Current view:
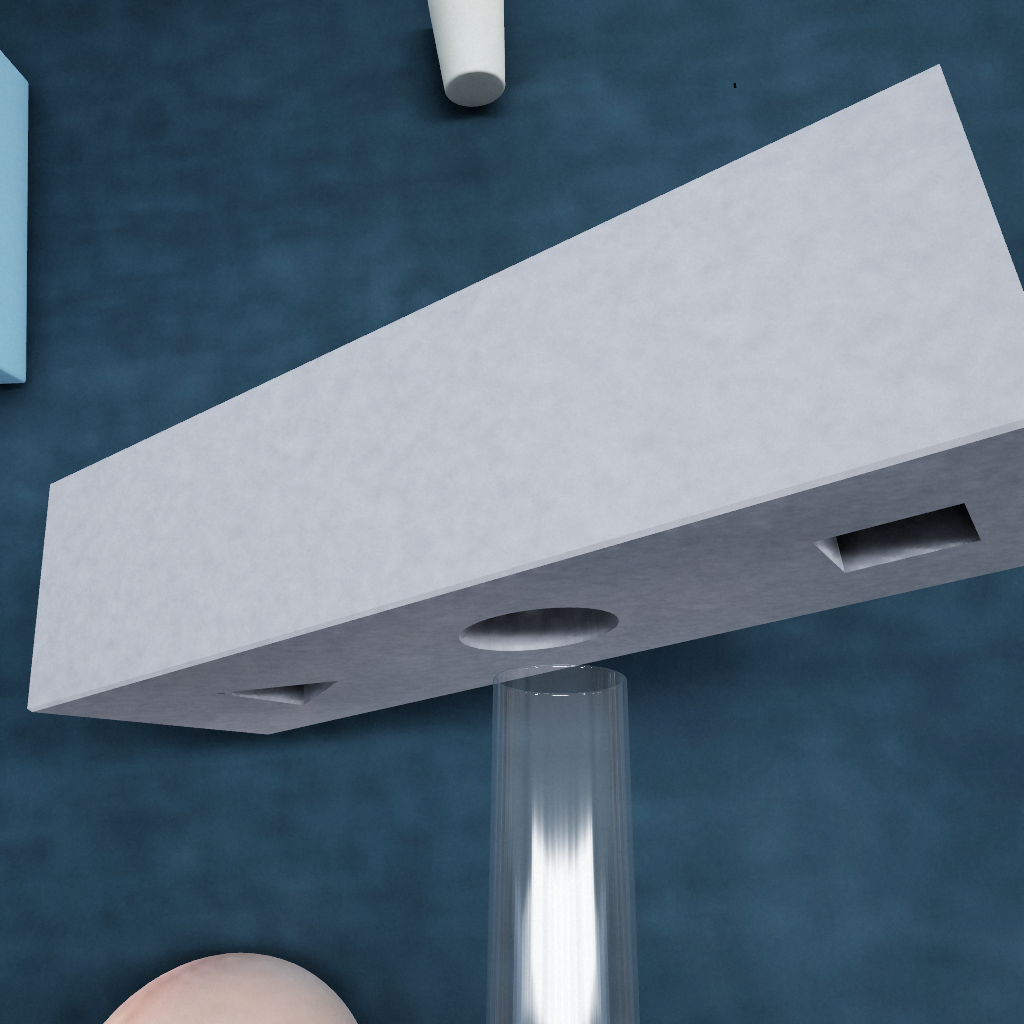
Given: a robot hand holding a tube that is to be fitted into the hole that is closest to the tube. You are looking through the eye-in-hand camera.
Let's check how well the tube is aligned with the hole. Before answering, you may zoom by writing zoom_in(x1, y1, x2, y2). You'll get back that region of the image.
zoom_in(190, 404, 810, 1024)
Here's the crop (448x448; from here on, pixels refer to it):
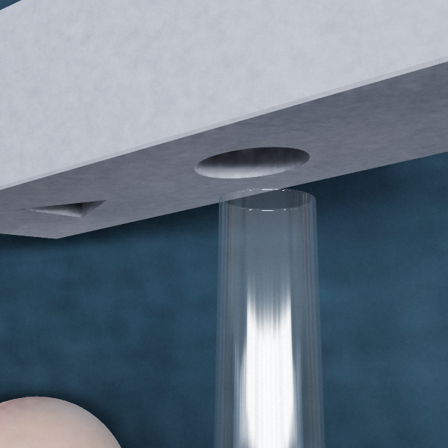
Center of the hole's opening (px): x=252, y=163
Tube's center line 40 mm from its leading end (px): x=269, y=416
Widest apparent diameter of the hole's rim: 116 px
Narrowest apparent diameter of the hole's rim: 29 px
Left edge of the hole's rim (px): x=194, y=170
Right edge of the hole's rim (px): x=310, y=157
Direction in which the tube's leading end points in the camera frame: [0.01, -0.92, 0.40]
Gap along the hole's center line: 7.0 mm
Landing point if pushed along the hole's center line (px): x=263, y=166
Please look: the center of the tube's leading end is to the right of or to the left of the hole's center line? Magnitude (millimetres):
Right, 2.3 mm
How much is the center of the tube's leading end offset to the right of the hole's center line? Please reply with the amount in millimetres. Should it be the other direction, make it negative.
2.3
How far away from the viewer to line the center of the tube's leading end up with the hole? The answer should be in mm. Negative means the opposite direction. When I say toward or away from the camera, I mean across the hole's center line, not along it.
-3.0
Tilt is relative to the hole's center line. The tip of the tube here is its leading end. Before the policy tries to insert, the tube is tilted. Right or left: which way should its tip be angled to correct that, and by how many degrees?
Left, 6 degrees
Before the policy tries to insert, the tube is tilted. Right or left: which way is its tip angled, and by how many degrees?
Right, 6 degrees
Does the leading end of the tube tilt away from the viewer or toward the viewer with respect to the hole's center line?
Away
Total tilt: 6 degrees
